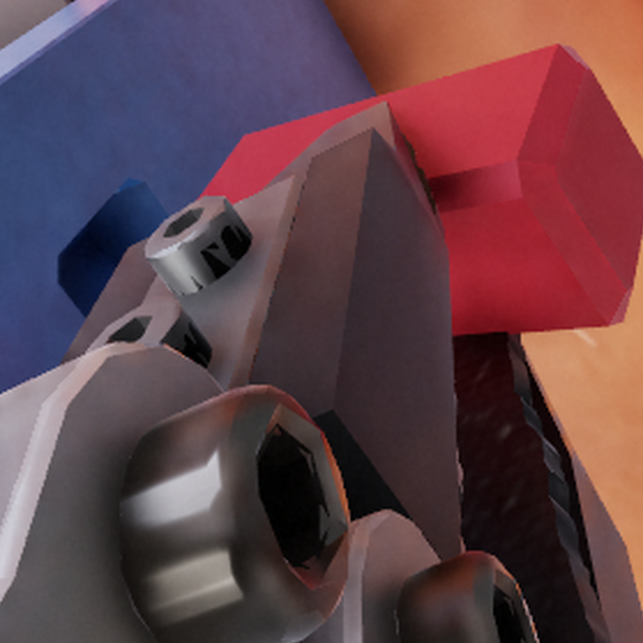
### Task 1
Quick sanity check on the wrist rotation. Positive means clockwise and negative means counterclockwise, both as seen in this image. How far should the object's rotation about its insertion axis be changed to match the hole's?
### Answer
7.1°
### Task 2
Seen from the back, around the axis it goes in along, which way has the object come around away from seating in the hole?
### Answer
Counterclockwise
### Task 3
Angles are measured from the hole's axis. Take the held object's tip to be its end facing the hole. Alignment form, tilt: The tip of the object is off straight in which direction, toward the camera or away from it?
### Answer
The tip is off straight by 12.5° away from the camera.
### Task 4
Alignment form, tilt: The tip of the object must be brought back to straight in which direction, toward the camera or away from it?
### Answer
The tip must be brought back 12.5° toward the camera.
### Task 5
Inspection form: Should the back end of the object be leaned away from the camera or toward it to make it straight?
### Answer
The back end should be leaned 12.5° away from the camera.
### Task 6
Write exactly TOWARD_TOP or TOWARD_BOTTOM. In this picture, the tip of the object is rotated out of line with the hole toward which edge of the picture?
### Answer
TOWARD_TOP
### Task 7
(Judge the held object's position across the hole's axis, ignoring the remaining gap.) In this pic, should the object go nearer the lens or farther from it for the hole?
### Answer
Farther
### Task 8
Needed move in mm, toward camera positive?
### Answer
-1 mm
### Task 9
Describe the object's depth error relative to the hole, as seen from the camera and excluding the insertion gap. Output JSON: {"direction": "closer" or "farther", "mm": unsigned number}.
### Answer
{"direction": "closer", "mm": 1}
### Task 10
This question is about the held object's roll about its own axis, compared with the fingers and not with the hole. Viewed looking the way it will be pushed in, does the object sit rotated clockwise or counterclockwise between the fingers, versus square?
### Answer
counterclockwise
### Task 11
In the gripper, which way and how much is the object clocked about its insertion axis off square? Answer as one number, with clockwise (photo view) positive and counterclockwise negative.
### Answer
-6.8°
